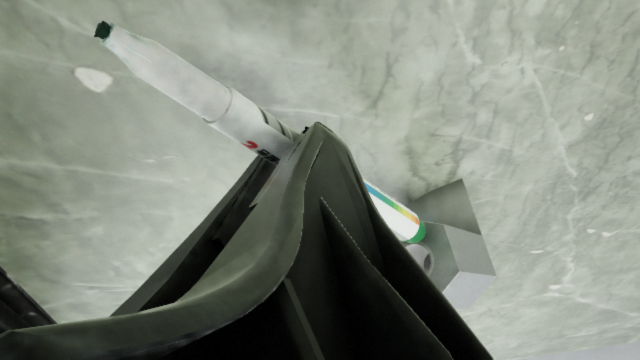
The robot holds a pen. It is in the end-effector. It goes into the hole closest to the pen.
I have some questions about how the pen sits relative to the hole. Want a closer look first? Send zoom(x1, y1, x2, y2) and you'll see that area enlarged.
zoom(350, 180, 490, 320)
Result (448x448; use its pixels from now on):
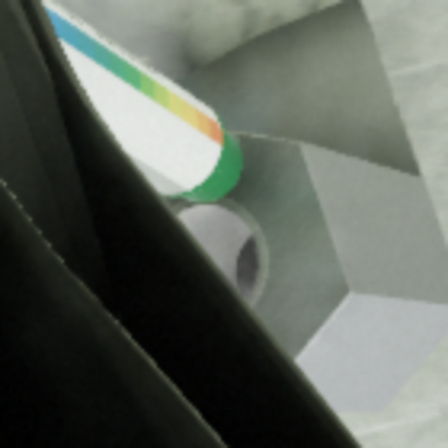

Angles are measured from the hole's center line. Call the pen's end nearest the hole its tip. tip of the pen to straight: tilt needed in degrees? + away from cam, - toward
+4°

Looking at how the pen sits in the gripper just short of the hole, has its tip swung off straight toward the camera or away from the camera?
Its tip has swung 4° toward the camera.

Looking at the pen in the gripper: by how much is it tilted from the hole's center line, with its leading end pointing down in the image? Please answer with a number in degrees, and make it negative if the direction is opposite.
10

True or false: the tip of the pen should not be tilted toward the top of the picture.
False

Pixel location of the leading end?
[208, 166]

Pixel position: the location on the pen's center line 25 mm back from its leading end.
[97, 95]

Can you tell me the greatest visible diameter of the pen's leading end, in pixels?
79 px

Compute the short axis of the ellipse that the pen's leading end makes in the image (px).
68 px

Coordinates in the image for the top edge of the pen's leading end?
[218, 128]

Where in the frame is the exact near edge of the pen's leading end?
[243, 171]

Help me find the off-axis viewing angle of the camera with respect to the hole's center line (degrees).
25 degrees

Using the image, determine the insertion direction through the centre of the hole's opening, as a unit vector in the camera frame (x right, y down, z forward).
[0.56, 0.18, 0.81]

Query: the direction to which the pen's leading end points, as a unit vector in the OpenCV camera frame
[0.58, 0.36, 0.73]

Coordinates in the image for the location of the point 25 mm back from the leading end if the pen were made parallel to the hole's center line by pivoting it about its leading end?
[103, 140]

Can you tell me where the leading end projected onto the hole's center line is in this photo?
[197, 260]

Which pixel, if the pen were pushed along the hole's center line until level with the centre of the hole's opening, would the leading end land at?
[216, 168]

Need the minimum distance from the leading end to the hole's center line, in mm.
10.6 mm

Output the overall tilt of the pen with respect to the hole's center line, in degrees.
11 degrees
